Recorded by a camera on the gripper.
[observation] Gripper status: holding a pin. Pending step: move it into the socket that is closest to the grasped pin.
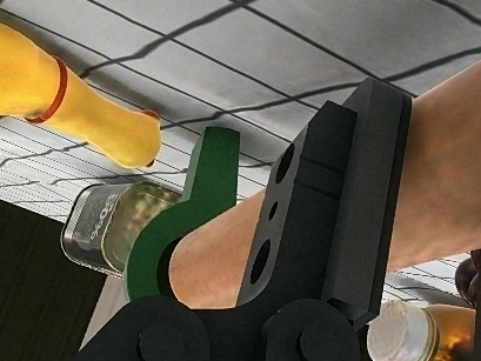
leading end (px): (211, 271)
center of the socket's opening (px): (203, 274)
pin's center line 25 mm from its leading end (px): (234, 261)
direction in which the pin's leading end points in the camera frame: [-0.35, 0.31, 0.88]
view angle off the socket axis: 6°
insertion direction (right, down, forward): [-0.21, 0.25, 0.94]
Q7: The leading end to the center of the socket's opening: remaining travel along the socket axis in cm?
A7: Can't tell exactly when looking along the axis: probably 0.10 to 3.30 cm. A look from the side would settle it.
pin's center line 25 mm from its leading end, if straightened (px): (221, 268)
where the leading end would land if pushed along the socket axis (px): (202, 274)
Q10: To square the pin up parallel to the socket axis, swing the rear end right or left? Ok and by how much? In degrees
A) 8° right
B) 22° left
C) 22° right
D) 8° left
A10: D
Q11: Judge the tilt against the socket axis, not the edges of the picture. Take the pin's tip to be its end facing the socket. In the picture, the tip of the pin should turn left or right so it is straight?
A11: right
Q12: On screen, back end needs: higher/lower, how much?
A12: Lower, 4°
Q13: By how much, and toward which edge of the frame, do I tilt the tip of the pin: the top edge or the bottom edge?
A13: 4° toward the top edge
